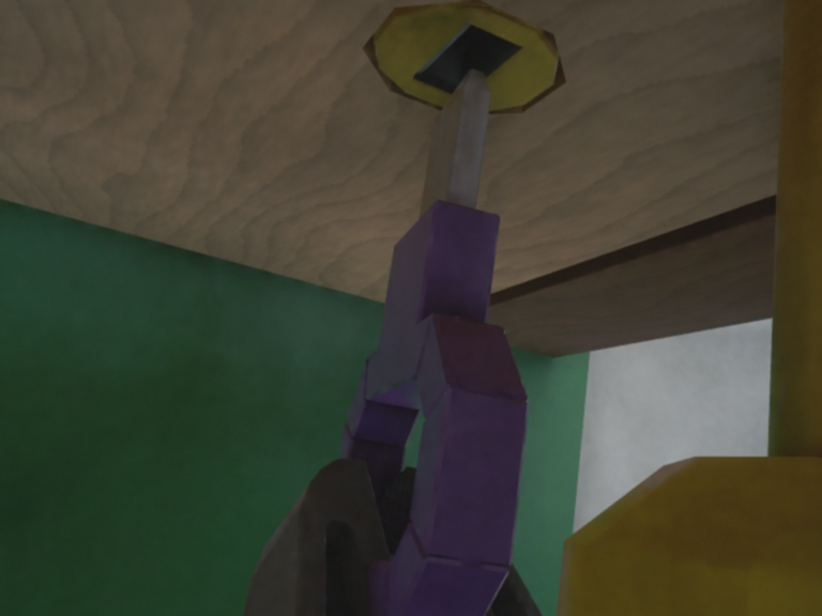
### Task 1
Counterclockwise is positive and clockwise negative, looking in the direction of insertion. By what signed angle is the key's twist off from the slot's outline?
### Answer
+11°

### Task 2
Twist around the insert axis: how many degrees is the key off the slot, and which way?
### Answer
11°, counterclockwise

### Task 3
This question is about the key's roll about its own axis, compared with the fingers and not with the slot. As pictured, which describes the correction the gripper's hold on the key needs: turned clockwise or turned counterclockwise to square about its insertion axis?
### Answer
It needs to be turned clockwise.

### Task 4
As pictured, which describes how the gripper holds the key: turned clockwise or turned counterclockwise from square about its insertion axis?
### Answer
It's held turned counterclockwise from square.
